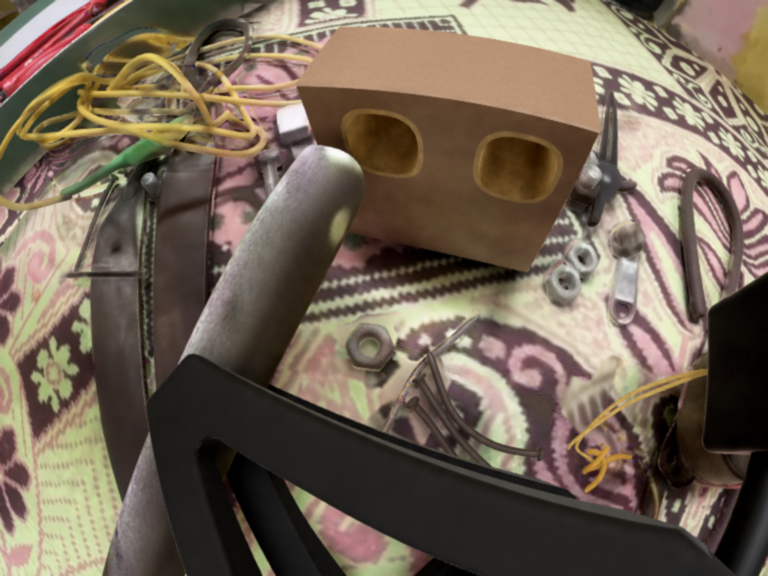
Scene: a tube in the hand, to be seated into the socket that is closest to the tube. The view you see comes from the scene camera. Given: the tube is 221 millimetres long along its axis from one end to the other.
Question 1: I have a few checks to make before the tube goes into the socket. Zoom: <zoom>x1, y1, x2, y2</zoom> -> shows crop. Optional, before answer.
<zoom>120, 10, 560, 450</zoom>
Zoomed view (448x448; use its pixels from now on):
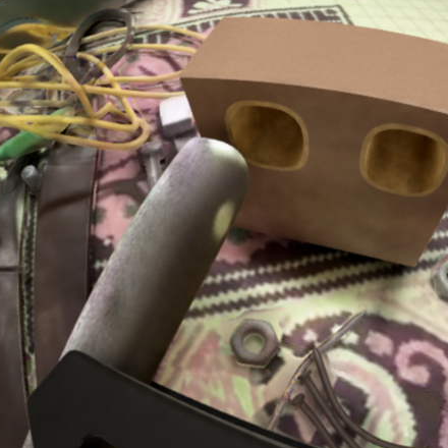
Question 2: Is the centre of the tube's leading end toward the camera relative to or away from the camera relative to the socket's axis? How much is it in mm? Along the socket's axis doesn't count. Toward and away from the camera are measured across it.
away, 3.4 mm
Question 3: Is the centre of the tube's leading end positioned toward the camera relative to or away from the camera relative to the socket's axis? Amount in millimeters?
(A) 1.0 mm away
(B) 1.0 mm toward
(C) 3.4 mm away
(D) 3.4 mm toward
C
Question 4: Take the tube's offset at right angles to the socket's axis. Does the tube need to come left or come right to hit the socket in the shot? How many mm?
Right, 7.3 mm
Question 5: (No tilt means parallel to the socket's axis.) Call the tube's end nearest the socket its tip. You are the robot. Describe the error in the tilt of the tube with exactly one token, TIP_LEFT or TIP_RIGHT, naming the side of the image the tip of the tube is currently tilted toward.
TIP_RIGHT
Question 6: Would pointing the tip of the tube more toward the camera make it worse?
Yes
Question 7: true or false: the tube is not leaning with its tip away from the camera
true
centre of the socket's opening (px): (267, 138)
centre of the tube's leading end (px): (221, 163)
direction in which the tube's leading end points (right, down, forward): [0.40, -0.87, 0.31]
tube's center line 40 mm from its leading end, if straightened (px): (151, 329)
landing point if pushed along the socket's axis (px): (235, 134)
